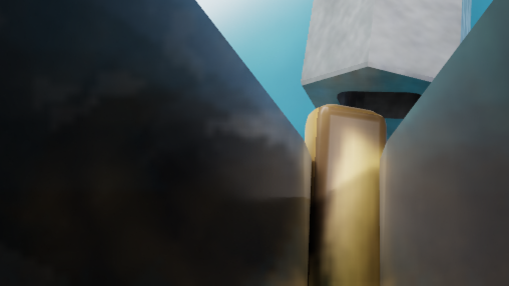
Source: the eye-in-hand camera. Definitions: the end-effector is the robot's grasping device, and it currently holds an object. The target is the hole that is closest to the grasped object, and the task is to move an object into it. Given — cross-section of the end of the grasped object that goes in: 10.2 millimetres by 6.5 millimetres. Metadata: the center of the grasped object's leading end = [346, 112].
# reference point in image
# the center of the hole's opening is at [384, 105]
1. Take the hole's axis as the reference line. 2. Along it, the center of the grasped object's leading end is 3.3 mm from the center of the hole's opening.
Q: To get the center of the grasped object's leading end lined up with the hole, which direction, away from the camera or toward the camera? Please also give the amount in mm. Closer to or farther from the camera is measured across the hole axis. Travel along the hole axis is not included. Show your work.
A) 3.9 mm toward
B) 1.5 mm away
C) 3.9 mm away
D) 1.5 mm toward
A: Leading end at [346, 112], hole at [384, 105]
Gap along the axis ≈ 3.3 mm
Pushed straight in, it lands at [349, 89]
Its miss has a component of 11.4 px toward the camera
Scale that way ≈ 2.95 px/mm
Offset = 11.4 / 2.95 = 3.9 mm
=> C
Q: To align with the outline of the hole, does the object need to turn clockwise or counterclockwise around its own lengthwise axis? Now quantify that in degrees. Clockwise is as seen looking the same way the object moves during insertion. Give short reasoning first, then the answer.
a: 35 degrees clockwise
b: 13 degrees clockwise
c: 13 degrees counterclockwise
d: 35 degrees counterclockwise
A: Across its leading end, its midline runs from [311, 106] to [380, 118]
Matched to the hole, that would run from [310, 113] to [383, 111]
So it's rolled about 35° clockwise
=> d
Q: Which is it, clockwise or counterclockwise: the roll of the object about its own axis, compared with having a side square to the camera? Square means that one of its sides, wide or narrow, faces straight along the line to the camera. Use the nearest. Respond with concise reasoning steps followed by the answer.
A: Across its leading end, its midline runs from [311, 106] to [380, 118]
Square to the camera, that would run from [308, 110] to [384, 114]
So it's rolled about 21° clockwise
=> Clockwise
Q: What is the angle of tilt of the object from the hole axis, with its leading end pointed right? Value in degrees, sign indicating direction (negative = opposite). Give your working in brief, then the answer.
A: Leading end at [346, 112]
20 mm back along its center line: [341, 268]
If it were straight, that would be at [327, 265]
The difference has a component of 13.5 px right
At about 8.3 px/mm, that's 13.5 / 8.3 = 1.6 mm
Its tail end leans asin(1.6 / 20) = 5° that way, so its leading end points left
=> -5
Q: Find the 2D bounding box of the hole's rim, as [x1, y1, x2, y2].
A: [332, 90, 435, 119]
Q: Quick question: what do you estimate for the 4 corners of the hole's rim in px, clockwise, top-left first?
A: [332, 90], [426, 92], [435, 119], [347, 117]
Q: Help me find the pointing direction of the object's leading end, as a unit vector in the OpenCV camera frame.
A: [0.07, -0.88, 0.46]
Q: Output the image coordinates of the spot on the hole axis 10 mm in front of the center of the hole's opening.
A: [378, 174]
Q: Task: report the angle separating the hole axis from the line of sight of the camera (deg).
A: 67 degrees
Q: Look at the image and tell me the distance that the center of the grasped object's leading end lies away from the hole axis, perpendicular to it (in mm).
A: 6.4 mm
